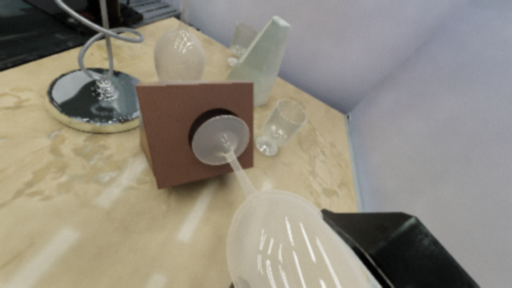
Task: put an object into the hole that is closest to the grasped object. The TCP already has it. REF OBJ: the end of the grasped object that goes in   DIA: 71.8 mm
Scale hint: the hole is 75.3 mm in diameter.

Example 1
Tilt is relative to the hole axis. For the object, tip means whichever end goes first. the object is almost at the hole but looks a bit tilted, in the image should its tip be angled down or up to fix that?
its tip should be angled down.
